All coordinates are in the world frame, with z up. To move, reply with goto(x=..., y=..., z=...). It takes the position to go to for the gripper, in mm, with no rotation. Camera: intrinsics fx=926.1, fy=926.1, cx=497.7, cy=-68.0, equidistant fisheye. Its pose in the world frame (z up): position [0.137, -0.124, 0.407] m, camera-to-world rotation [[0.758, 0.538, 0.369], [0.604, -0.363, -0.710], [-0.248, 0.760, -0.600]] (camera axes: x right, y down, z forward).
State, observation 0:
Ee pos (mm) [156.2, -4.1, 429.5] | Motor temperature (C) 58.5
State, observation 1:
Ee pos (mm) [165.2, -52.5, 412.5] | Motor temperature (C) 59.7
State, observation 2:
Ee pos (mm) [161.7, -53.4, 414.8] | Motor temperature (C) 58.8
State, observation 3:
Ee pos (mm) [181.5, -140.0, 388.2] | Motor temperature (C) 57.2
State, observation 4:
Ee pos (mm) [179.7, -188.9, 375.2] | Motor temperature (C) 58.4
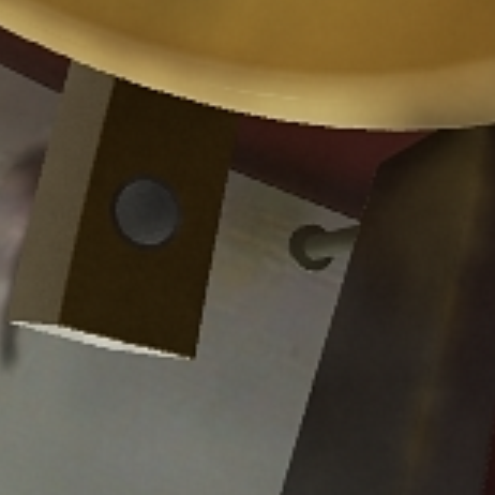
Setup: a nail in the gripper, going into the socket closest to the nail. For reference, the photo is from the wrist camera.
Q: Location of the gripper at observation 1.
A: [165.2, -52.5, 412.5]
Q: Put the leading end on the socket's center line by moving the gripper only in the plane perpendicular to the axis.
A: goto(x=164.7, y=-188.9, z=374.6)
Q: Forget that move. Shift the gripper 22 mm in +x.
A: goto(x=201.7, y=-188.9, z=375.2)
